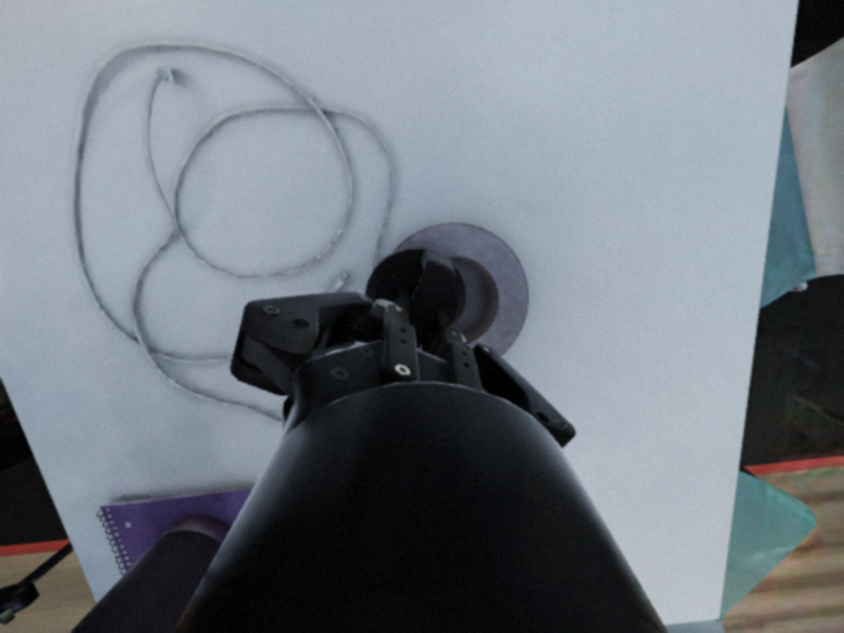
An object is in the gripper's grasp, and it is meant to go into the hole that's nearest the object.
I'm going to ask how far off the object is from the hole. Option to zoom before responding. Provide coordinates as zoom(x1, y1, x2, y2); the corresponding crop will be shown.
zoom(310, 150, 560, 400)
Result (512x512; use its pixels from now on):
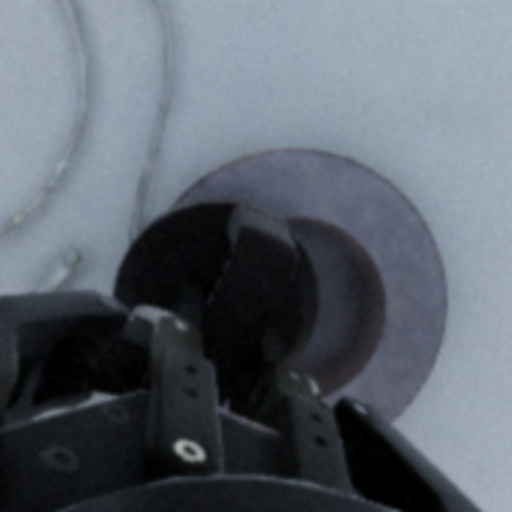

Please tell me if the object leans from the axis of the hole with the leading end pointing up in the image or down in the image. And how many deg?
up, 11°

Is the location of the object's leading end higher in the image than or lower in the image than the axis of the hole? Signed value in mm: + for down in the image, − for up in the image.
-8

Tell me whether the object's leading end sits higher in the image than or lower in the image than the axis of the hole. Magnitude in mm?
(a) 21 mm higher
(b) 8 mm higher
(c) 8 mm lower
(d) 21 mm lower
b
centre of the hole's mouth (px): (291,313)
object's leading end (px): (216,296)
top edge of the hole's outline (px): (293,215)
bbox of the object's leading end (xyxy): [117, 197, 314, 383]
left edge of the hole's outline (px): (195,313)
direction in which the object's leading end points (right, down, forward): [-0.03, -0.38, 0.92]
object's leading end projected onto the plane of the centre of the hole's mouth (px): (216,294)
